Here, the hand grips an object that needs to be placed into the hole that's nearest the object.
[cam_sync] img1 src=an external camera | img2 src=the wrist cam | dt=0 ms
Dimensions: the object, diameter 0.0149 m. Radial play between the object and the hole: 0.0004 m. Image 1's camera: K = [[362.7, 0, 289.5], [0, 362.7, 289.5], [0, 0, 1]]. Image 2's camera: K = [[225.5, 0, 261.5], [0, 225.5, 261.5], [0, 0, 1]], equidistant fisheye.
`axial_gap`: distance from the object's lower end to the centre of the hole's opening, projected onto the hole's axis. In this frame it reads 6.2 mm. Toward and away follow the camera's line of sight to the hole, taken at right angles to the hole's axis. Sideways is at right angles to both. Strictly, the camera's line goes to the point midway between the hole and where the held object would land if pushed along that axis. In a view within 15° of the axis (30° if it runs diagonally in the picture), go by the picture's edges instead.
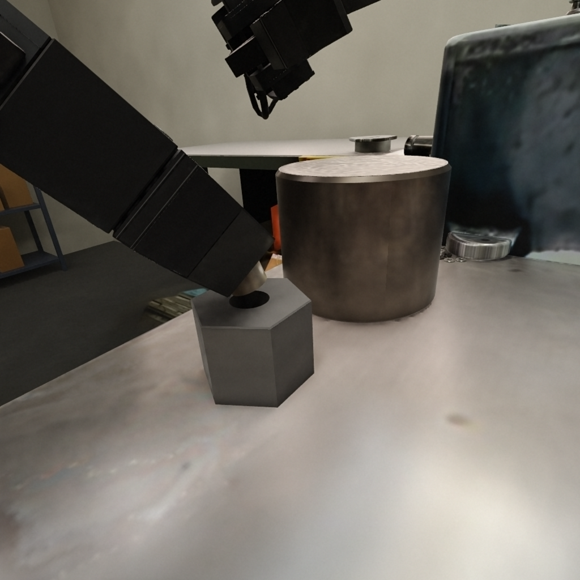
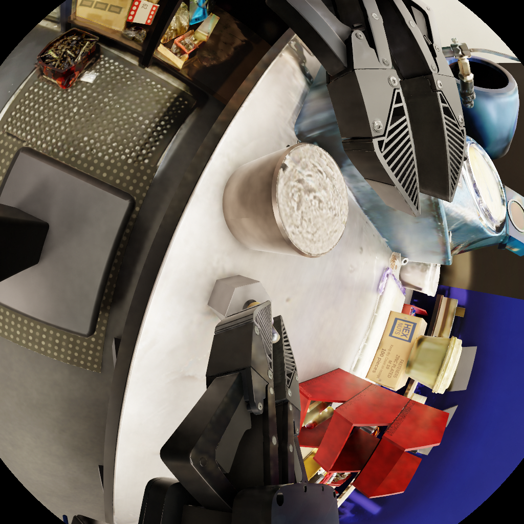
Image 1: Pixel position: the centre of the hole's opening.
(249, 299)
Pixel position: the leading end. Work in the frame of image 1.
(248, 284)
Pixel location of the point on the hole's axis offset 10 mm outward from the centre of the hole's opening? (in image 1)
(246, 275)
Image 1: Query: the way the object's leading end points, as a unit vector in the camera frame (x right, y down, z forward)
[0.37, 0.81, 0.46]
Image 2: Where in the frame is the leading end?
(255, 310)
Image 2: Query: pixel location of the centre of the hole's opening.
(250, 308)
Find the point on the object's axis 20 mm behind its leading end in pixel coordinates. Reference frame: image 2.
(263, 322)
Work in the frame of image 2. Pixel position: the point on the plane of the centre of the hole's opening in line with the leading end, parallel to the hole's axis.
(250, 308)
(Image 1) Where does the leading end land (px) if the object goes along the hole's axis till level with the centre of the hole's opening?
(250, 298)
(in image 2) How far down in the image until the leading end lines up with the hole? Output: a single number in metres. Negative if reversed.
0.000
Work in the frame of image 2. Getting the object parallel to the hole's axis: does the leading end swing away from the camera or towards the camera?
towards
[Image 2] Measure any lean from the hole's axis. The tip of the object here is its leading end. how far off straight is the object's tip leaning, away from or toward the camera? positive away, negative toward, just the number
+10°
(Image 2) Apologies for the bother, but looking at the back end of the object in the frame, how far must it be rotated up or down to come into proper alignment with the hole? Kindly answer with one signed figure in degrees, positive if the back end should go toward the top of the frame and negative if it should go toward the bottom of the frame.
+16°
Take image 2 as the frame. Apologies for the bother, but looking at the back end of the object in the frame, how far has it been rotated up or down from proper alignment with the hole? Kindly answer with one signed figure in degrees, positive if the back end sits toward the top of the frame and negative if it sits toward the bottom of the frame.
-16°
